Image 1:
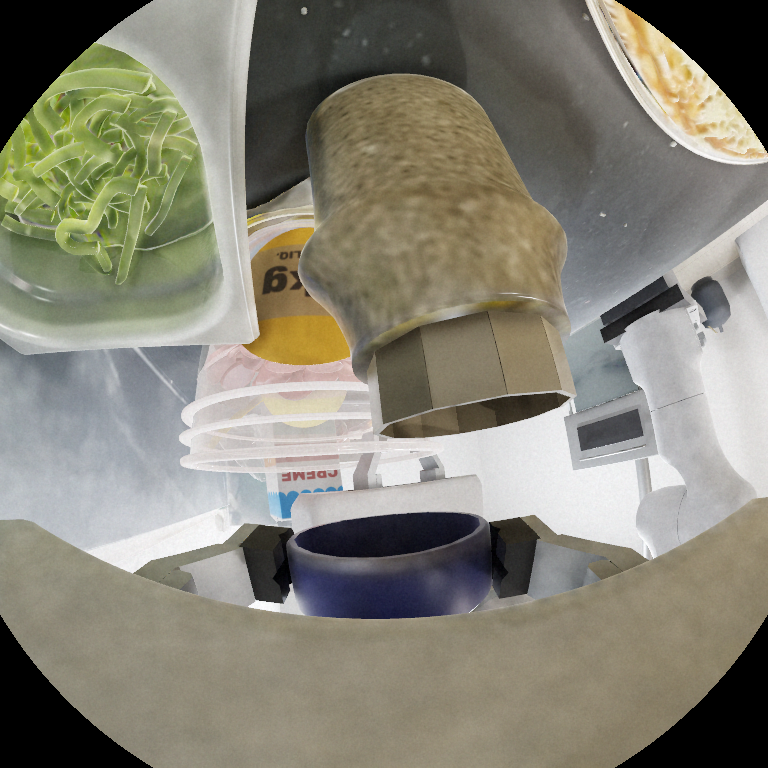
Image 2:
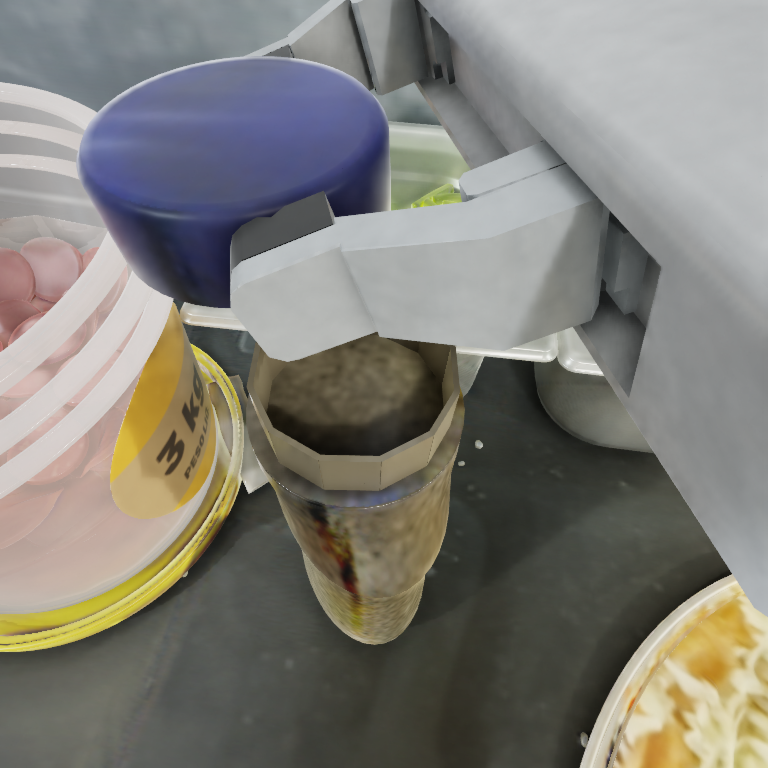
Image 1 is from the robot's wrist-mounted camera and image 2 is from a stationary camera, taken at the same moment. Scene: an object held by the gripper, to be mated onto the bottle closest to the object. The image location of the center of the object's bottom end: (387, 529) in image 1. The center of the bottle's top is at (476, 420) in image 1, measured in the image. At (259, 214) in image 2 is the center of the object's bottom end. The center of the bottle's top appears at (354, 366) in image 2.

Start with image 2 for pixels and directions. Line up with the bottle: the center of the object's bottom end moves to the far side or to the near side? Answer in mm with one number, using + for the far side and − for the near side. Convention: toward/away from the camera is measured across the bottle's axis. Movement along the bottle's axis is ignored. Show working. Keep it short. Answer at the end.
Image 2: leading end at (259, 214), bottle at (354, 366)
Image 1: leading end at (387, 529), bottle at (476, 420)
Let g be the gap along the axis, d the offset away from image 2's camera, and s the offset to the right in image 2
s ≈ -16.4 mm
In image 2 it looks 33.8 mm out along the axis: 0.59 g + 0.8 d + 0.1 s = 33.8
In image 1 it looks 27.0 mm out along the axis: 0.99 g - 0.04 d - 0.13 s = 27.0
Solving: g = 26.1 mm, d = 25.0 mm
Answer: -25.0
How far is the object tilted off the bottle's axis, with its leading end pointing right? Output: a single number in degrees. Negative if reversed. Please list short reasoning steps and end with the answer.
Leading end at (259, 214)
20 mm back along its center line: (233, 120)
If it were straight, that would be at (238, 120)
The difference has a component of 5.0 px left
At about 5.62 px/mm, that's 5.0 / 5.62 = 0.9 mm
Its back end leans asin(0.9 / 20) = 3° that way, so its leading end points right
Answer: 3
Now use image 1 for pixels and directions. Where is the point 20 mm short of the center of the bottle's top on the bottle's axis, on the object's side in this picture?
(487, 501)
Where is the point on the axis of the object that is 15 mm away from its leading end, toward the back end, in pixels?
(392, 577)
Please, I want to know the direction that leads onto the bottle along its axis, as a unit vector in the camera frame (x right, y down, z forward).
[-0.11, -0.95, 0.29]
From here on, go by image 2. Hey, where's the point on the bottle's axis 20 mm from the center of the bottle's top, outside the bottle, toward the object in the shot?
(352, 308)
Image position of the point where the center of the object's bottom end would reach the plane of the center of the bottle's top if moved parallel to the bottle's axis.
(278, 299)
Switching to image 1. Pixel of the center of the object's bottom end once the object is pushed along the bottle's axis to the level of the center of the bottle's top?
(377, 441)
